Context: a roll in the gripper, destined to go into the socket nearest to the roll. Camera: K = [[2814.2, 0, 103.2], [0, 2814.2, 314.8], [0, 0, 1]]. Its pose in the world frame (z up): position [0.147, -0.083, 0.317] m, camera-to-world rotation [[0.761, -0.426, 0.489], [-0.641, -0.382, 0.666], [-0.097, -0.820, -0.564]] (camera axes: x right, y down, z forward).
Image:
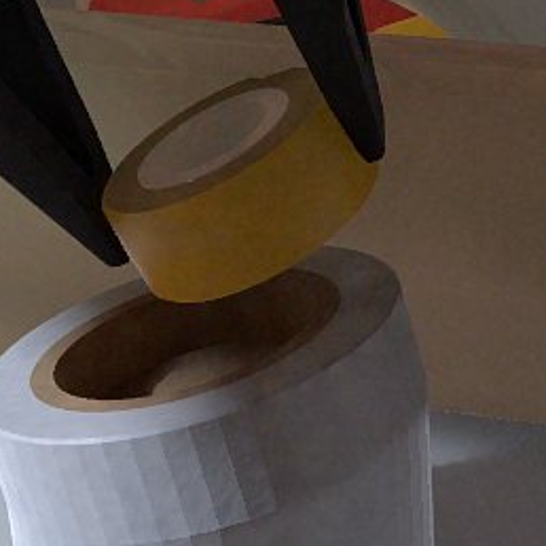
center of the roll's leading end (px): [265, 229]
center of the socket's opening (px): [183, 337]
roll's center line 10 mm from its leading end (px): [237, 180]
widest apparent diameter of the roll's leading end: 260 px
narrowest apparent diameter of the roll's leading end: 94 px
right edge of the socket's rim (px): [315, 297]
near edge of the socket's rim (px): [195, 385]
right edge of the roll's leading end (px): [380, 165]
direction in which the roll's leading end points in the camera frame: [0.49, 0.79, 0.36]
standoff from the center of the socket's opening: 8.1 mm
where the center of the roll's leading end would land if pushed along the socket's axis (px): [278, 272]
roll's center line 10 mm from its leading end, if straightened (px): [249, 173]
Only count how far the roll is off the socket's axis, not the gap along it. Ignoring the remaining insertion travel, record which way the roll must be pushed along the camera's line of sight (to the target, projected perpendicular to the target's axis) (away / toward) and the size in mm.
Toward, 16.2 mm
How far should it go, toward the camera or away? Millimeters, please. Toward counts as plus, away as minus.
+16.2 mm
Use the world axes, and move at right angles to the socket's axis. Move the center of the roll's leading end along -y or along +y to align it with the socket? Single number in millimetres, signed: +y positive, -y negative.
-3.2
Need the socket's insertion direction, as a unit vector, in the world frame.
[0.00, -0.31, -0.95]
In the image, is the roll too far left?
No
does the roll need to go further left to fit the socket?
yes
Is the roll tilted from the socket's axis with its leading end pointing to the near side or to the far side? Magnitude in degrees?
3° to the far side
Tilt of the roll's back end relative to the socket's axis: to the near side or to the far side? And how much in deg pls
3° to the near side
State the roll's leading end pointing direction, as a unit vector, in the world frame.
[0.21, -0.38, -0.90]
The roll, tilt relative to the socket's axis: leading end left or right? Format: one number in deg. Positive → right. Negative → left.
13
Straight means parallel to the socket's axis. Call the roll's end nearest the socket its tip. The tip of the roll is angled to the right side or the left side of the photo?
It is angled to the right side.
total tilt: 13°
